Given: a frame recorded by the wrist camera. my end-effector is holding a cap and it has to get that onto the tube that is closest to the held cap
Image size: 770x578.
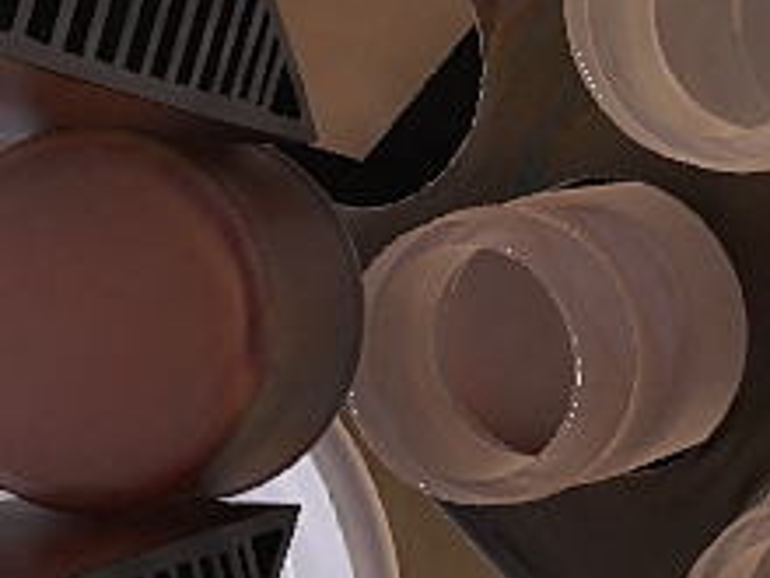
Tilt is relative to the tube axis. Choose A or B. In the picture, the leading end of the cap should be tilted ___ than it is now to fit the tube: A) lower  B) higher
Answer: B

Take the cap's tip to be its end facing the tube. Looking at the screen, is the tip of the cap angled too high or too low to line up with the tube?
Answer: Too low

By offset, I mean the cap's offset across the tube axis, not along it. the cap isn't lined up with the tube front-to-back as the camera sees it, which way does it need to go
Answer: forward, toward the camera

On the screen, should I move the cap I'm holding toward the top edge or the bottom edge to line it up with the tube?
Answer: bottom

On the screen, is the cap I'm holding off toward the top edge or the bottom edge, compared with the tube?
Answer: top

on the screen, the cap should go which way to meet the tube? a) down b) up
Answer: a

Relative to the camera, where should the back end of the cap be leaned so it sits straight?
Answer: Away from the camera
